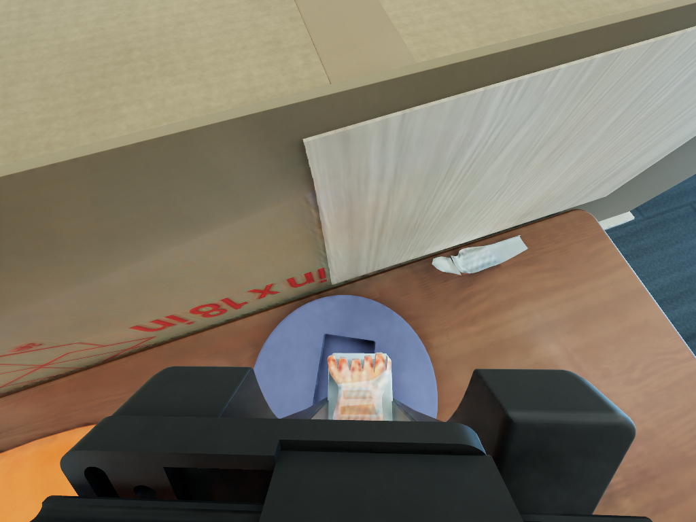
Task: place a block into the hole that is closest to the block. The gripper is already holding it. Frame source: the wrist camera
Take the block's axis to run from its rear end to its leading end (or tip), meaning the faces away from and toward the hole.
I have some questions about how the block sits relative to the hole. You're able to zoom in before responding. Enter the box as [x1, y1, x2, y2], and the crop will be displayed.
[180, 262, 440, 522]
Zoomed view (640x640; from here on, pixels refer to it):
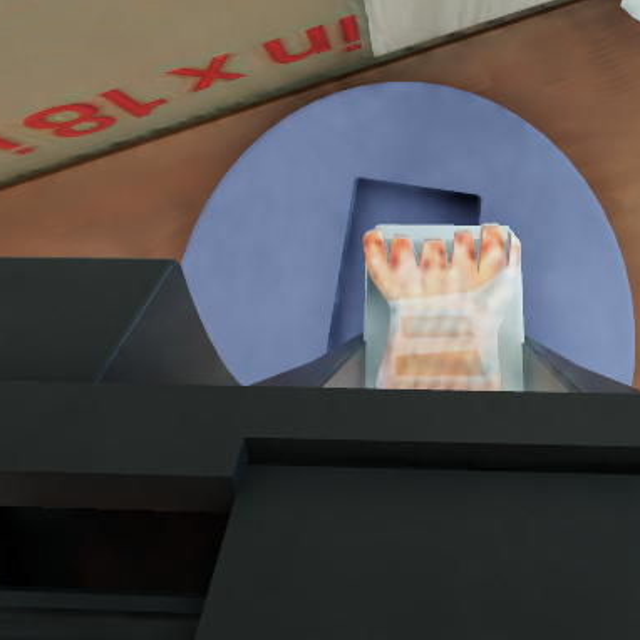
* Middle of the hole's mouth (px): (401, 311)
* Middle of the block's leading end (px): (443, 362)
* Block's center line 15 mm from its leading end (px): (443, 386)
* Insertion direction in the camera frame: [0.01, 0.31, 0.95]
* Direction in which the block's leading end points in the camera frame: [0.04, 0.23, 0.97]
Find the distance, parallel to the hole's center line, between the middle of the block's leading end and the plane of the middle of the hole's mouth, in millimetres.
Can't tell exactly from nearly end-on: about 9 to 29 mm. A side view would settle it.
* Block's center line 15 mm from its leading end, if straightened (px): (445, 380)
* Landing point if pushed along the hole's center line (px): (441, 344)
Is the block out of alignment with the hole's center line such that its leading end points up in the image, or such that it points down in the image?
Up
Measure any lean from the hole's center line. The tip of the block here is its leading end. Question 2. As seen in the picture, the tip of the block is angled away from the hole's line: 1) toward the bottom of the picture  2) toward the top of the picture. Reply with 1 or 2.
2
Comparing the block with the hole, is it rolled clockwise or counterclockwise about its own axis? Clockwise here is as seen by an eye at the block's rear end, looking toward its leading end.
Counterclockwise
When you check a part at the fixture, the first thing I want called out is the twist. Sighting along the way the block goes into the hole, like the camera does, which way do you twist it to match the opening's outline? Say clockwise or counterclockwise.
clockwise
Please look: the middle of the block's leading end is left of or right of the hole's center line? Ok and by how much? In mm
Right, 11.4 mm
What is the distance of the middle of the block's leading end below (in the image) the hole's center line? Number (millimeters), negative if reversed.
8.5
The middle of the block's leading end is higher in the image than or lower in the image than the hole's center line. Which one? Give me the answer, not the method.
Lower
